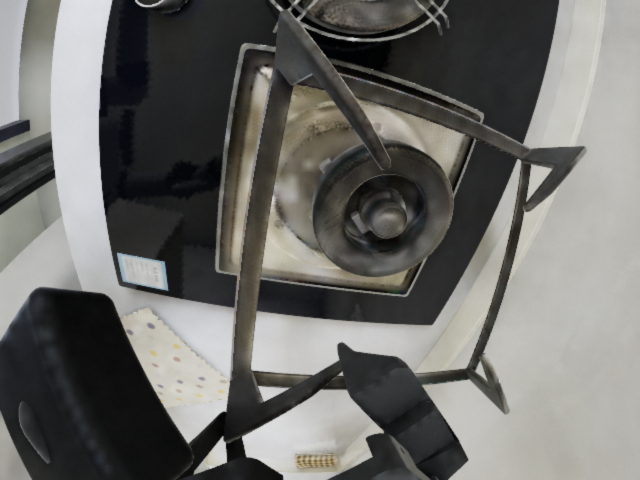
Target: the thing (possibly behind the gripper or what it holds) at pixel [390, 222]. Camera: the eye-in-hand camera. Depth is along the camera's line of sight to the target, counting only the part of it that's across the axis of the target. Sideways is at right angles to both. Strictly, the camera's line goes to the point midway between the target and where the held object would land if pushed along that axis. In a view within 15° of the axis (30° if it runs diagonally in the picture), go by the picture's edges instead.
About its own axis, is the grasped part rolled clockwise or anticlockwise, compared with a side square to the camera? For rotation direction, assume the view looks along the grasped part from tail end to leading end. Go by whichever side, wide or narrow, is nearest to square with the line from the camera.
anticlockwise
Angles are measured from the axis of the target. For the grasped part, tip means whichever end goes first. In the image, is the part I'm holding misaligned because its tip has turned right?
No
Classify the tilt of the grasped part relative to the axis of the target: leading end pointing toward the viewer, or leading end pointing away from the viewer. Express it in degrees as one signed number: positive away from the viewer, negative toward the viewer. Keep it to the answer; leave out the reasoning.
+13
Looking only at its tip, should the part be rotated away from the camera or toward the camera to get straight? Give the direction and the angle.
Toward the camera, 13°
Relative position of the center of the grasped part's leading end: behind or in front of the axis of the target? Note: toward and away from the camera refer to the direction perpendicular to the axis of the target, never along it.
behind
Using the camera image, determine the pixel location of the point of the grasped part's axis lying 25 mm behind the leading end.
(425, 268)
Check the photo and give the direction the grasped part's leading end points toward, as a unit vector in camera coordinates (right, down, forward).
[-0.18, -0.19, 0.97]
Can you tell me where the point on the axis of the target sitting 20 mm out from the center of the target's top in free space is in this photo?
(397, 235)
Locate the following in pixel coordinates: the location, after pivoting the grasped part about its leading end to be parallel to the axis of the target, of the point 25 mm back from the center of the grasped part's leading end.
(420, 280)
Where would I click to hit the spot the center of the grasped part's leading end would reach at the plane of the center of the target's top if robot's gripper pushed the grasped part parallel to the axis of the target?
(389, 226)
